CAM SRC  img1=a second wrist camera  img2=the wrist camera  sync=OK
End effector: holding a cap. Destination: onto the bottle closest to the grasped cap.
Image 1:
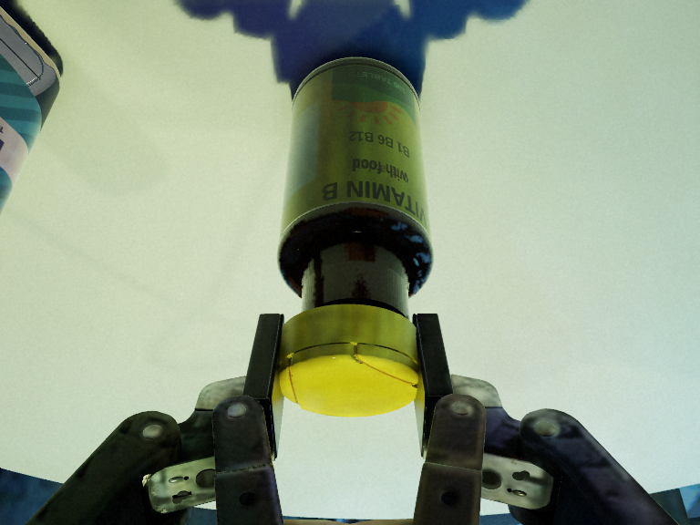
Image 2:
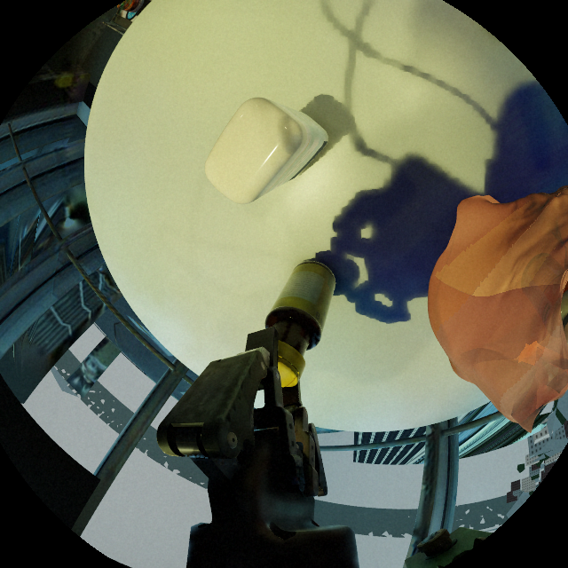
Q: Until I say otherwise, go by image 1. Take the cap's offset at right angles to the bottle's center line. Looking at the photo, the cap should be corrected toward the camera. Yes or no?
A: No

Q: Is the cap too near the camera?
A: Yes

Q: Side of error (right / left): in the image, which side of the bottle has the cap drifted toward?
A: Left

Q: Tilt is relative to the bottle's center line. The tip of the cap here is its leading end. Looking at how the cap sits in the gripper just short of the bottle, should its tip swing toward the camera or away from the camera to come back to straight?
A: Its tip should swing 6° away from the camera.

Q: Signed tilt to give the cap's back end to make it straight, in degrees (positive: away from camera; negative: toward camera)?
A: -6°
